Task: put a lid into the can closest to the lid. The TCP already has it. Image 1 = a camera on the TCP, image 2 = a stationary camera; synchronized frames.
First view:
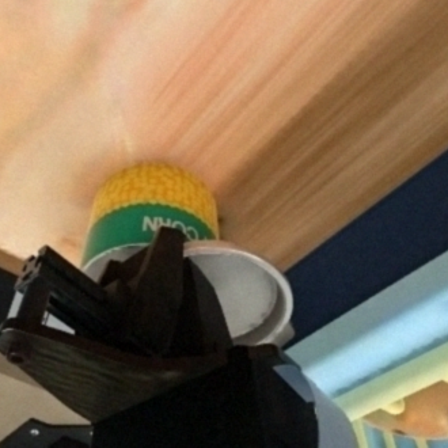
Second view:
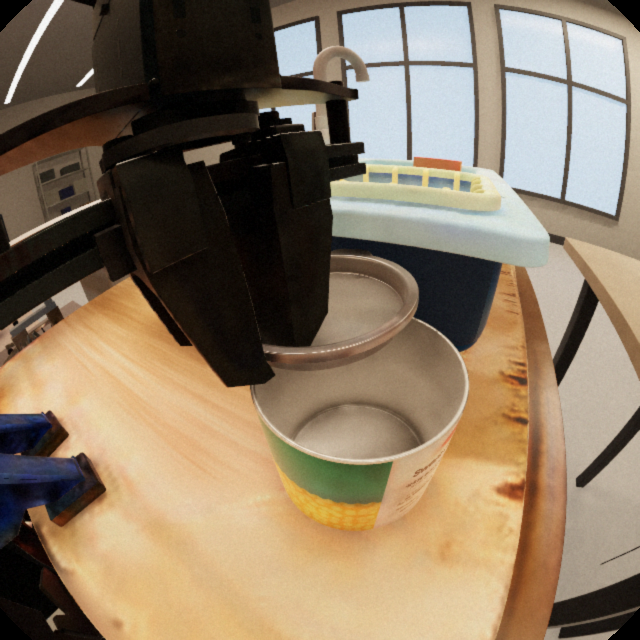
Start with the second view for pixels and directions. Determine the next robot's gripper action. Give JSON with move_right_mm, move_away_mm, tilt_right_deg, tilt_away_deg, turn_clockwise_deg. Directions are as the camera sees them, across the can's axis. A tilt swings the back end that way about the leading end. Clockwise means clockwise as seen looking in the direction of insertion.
{"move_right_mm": 11.4, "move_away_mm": -21.2, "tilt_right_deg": 4, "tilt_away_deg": -1, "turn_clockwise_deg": 0}

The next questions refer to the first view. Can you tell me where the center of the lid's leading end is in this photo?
(206, 292)

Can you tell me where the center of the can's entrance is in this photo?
(148, 297)

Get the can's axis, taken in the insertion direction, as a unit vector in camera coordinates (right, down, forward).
[0.07, -0.64, 0.77]

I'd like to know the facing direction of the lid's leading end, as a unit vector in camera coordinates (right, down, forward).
[0.06, -0.59, 0.81]

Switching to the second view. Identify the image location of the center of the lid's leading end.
(319, 313)

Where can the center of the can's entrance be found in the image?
(360, 364)

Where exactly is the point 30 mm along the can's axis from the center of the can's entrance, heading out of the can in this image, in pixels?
(361, 260)

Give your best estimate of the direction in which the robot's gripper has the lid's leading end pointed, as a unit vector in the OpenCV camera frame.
[0.13, 0.83, 0.54]

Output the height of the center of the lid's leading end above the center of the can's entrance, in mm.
3.4 mm

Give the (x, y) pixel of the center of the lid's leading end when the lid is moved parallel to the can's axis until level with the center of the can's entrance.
(320, 322)

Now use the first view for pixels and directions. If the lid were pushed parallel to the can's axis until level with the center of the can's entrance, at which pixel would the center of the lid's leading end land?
(205, 286)
